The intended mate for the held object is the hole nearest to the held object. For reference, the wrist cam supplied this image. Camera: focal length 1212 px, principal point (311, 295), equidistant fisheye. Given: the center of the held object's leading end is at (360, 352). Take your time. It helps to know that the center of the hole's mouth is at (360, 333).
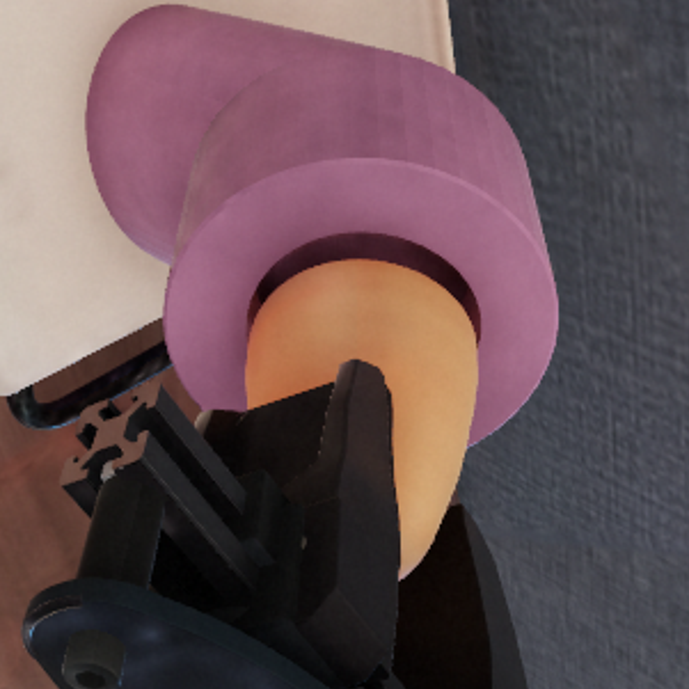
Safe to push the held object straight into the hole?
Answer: No. Move the held object 2.3 mm toward the viewer. Then guide it straight in.
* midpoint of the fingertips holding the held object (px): (361, 466)
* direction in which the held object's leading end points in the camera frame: [0.04, -0.59, 0.81]
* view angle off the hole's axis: 38°
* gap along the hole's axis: 1.9 mm
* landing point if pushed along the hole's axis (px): (359, 344)
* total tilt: 1°
